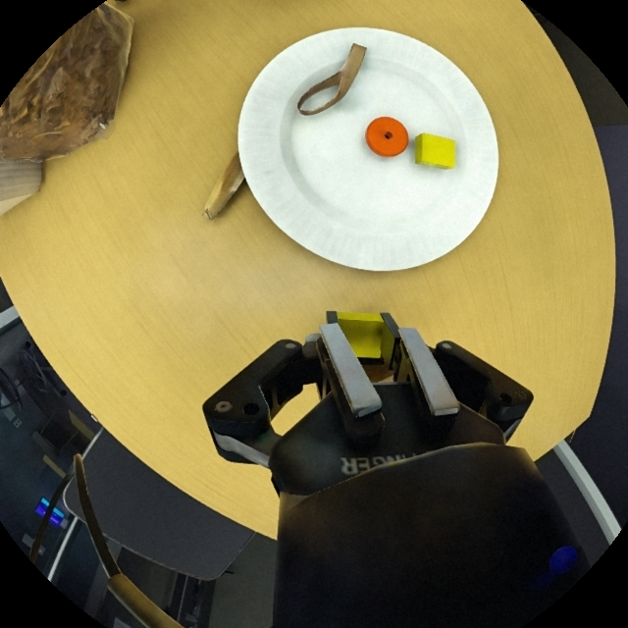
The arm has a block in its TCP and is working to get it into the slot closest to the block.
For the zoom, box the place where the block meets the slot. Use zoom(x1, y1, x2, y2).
zoom(310, 300, 420, 410)
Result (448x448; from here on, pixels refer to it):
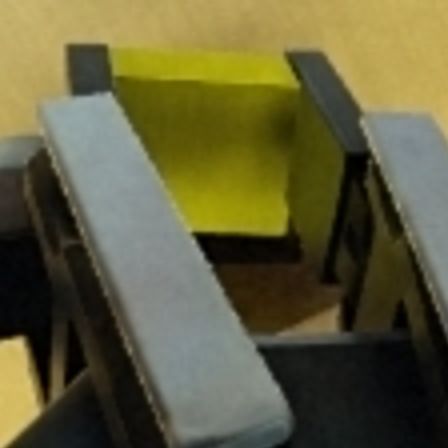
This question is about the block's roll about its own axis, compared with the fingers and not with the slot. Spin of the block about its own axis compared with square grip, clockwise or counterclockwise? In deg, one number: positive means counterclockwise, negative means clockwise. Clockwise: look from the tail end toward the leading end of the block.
-6
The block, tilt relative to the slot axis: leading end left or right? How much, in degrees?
0 degrees
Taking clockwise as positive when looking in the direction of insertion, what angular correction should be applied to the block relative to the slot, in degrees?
-6°
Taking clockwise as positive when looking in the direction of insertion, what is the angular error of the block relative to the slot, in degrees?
6°
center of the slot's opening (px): (223, 241)
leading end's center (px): (187, 213)
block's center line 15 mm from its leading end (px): (196, 133)
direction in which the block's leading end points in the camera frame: [-0.02, 0.92, 0.39]
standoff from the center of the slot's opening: 0.0054 m
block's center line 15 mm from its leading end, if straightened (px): (196, 134)
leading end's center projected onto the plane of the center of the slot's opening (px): (184, 240)
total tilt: 1 degree
